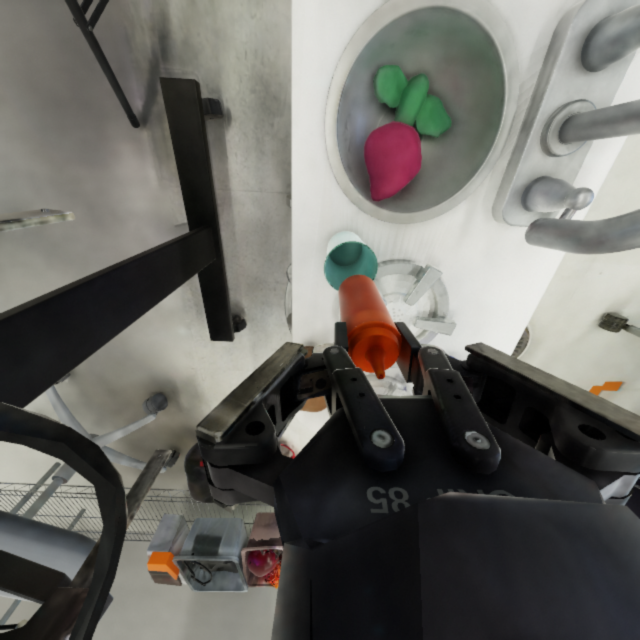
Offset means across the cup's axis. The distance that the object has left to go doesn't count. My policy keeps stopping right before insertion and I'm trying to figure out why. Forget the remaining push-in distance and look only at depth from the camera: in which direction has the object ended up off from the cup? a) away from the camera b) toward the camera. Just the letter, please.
a
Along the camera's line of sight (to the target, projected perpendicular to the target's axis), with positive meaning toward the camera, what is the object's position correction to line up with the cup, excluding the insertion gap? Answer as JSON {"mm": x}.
{"mm": 19.6}
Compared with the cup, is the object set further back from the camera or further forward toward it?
Further back
